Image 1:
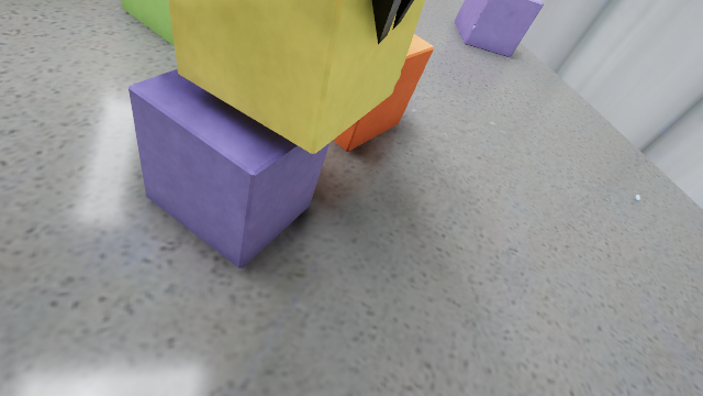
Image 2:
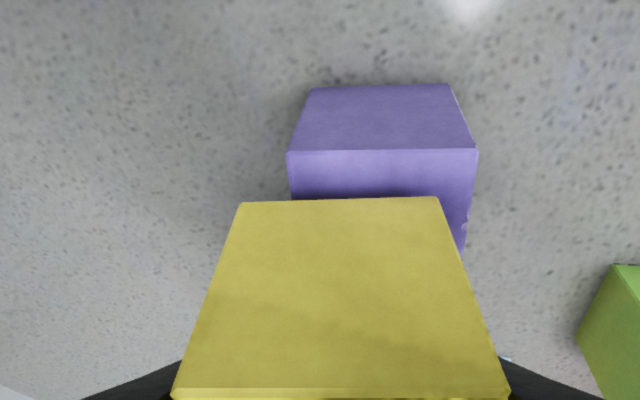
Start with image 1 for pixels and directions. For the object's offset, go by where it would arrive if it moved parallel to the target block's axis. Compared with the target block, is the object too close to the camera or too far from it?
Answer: Too far

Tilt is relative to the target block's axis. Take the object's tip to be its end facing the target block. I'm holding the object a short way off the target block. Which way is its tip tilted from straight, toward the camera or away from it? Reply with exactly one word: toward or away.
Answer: toward

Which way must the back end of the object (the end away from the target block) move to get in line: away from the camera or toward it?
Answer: Toward it

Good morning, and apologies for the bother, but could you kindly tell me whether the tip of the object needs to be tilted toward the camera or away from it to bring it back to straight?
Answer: Away

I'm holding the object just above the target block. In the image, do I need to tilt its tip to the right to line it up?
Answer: No

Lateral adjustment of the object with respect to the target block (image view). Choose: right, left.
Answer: Left
